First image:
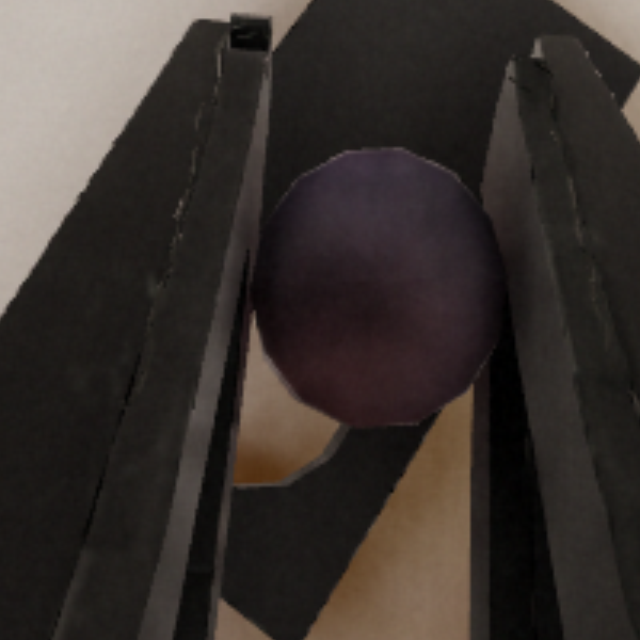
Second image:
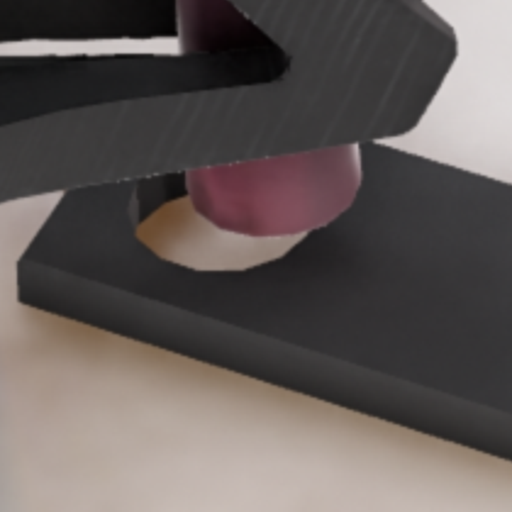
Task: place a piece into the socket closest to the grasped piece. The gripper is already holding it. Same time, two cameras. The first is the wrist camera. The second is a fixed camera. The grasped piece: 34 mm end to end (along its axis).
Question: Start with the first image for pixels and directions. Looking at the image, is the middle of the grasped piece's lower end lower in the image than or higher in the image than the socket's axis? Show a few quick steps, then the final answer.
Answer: Leading end at (356, 305), socket at (261, 364)
Gap along the axis ≈ 7.4 mm
Pushed straight in, it lands at (340, 312)
Its miss has a component of 52.4 px toward the top of the picture
Scale that way ≈ 12.97 px/mm
Offset = 52.4 / 12.97 = 4.0 mm
Final answer: higher
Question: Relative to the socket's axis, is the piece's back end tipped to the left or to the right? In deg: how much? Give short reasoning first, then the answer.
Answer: Leading end at (356, 305)
30 mm back along its center line: (377, 284)
If it were straight, that would be at (449, 263)
The difference has a component of 70.8 px to the left
At about 17.0 px/mm, that's 70.8 / 17.0 = 4.2 mm
Its back end leans asin(4.2 / 30) = 8° that way, so its leading end points to the right
Final answer: 8° left
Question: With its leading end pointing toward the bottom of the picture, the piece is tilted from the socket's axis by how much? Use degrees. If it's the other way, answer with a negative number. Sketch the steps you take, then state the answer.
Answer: Leading end at (356, 305)
30 mm back along its center line: (377, 284)
If it were straight, that would be at (449, 263)
The difference has a component of 21.9 px toward the bottom of the picture
At about 18.27 px/mm, that's 21.9 / 18.27 = 1.2 mm
Its back end leans asin(1.2 / 30) = 2° that way, so its leading end points toward the top of the picture
Final answer: -2
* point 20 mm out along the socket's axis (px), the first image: (295, 352)
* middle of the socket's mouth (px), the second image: (221, 207)
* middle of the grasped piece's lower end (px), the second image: (274, 192)
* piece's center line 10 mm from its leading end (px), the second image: (267, 107)
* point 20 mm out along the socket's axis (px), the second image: (220, 54)
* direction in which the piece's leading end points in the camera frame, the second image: [0.05, 0.81, 0.59]
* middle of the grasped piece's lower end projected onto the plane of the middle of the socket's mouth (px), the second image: (275, 248)
